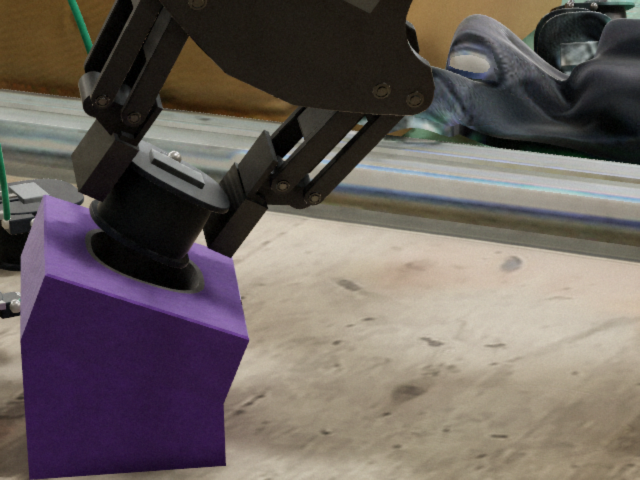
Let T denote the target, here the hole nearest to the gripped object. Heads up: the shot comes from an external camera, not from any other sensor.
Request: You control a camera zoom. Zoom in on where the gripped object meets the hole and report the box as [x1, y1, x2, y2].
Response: [20, 0, 350, 330]
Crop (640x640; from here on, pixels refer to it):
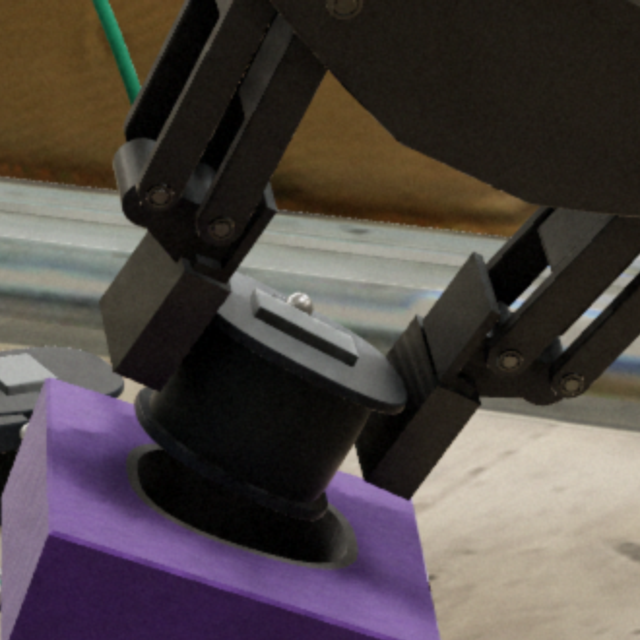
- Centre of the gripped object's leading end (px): (228, 458)
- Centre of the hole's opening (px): (242, 505)
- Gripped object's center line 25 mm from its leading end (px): (312, 312)
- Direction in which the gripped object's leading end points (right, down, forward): [-0.50, 0.84, 0.22]
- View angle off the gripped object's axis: 76°
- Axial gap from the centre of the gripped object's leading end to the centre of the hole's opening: 6 mm
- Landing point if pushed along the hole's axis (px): (215, 491)

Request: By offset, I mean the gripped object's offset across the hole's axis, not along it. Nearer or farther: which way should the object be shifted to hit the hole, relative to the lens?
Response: Nearer

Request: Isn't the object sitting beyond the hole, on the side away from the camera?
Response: Yes

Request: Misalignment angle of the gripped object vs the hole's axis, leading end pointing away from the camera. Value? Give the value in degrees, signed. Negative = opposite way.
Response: -4

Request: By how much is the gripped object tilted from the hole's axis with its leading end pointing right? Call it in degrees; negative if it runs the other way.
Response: -9

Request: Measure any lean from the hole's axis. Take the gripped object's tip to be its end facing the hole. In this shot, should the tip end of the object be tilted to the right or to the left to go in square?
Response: It should be tilted to the right.
